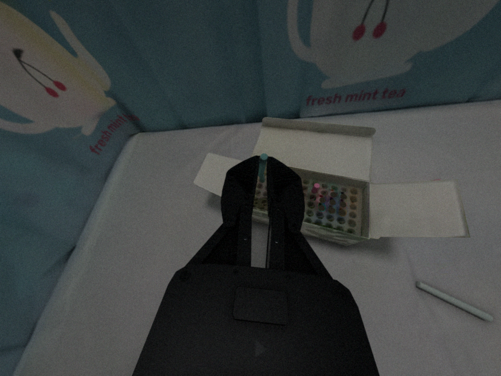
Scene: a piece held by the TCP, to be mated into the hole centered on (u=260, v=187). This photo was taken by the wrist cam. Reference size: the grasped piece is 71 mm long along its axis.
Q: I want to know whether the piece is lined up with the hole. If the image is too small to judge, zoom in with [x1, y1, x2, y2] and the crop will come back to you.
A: [210, 130, 310, 230]
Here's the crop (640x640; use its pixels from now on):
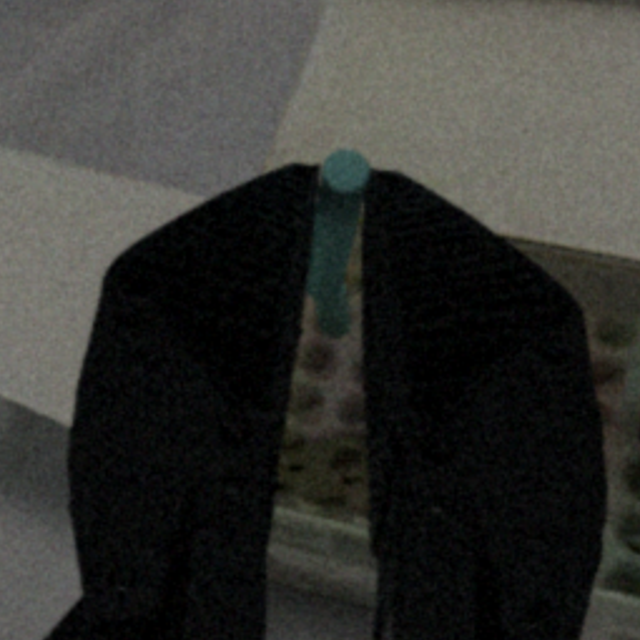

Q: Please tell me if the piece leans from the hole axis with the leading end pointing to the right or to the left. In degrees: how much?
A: 5° left

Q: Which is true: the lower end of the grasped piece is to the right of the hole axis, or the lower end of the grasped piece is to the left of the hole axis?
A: right

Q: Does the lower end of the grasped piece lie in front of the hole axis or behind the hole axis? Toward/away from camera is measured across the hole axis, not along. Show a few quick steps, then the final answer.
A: Leading end at [323, 284], hole at [322, 365]
Gap along the axis ≈ 27.6 mm
Pushed straight in, it lands at [333, 339]
Its miss has a component of 23.6 px away from the viewer
Scale that way ≈ 3.49 px/mm
Offset = 23.6 / 3.49 = 6.8 mm
=> behind

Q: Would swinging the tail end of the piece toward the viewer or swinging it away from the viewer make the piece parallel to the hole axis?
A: away
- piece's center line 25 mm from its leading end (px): [330, 252]
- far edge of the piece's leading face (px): [320, 266]
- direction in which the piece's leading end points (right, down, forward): [0.01, 0.18, 0.98]
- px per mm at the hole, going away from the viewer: 3.5
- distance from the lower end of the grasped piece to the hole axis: 7.9 mm
